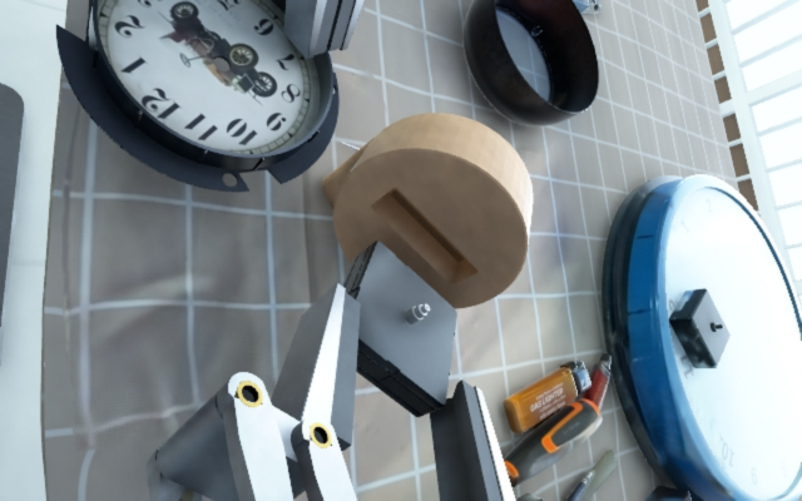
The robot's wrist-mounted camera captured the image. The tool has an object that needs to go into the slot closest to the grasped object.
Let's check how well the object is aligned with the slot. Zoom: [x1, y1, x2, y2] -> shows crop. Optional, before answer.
[260, 160, 540, 440]
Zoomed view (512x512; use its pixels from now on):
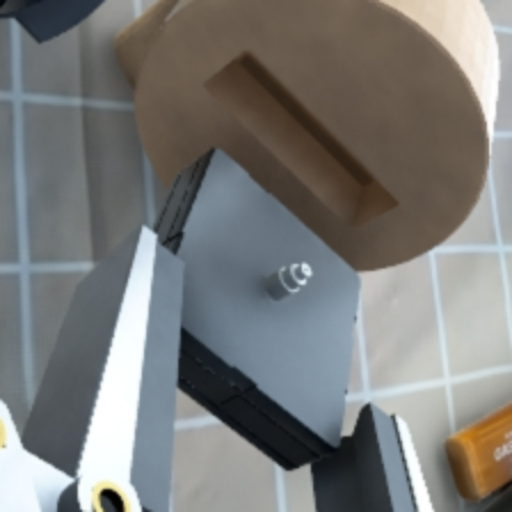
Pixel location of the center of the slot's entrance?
(302, 145)
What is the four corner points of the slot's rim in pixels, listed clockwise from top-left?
(201, 84), (247, 49), (400, 204), (351, 230)
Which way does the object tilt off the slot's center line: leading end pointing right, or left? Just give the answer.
Left
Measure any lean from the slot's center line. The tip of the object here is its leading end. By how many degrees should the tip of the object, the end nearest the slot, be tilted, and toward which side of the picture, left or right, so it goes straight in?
4° to the right
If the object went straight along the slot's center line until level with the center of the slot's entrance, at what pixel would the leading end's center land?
(285, 189)
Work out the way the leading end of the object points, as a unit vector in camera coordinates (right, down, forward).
[0.19, -0.60, 0.78]
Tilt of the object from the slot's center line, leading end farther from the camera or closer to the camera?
Farther
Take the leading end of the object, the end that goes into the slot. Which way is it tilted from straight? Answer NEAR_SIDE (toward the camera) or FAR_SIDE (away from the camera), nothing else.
FAR_SIDE
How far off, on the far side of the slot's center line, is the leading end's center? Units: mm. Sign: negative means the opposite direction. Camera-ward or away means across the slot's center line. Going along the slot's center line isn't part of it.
17.0
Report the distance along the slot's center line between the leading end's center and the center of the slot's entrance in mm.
14.4 mm
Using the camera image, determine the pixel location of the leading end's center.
(272, 224)
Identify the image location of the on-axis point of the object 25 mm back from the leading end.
(254, 292)
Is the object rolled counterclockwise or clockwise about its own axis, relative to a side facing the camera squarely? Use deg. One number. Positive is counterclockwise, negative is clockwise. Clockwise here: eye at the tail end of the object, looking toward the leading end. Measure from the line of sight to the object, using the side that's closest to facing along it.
-34
